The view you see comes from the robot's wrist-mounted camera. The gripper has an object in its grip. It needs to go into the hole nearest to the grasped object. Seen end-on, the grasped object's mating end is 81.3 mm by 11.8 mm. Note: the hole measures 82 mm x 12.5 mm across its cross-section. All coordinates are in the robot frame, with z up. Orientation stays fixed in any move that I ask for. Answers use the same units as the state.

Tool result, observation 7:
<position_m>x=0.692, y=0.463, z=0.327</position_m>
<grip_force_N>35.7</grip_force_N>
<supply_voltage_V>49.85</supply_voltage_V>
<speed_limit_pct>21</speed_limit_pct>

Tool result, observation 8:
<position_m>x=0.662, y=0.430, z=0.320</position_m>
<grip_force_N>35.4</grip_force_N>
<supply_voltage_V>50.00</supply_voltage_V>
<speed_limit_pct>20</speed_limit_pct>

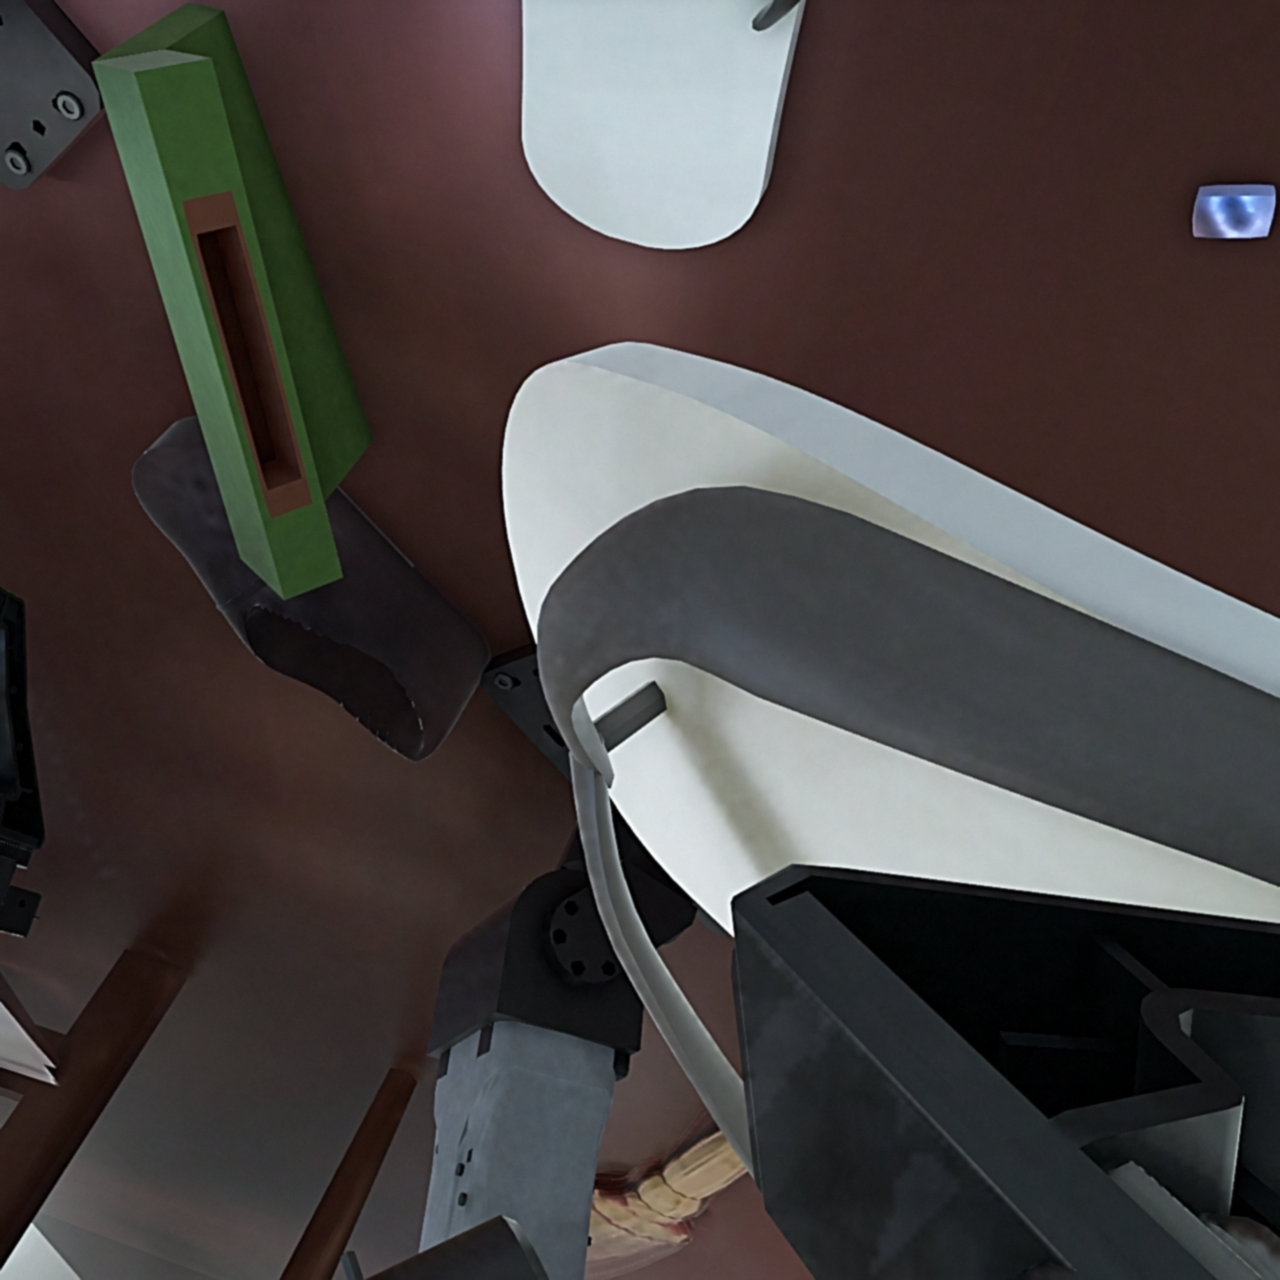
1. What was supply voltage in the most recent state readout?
50.00 V
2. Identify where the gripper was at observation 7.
x=0.692, y=0.463, z=0.327
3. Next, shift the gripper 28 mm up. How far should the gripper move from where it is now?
x=0.000, y=0.000, z=0.028
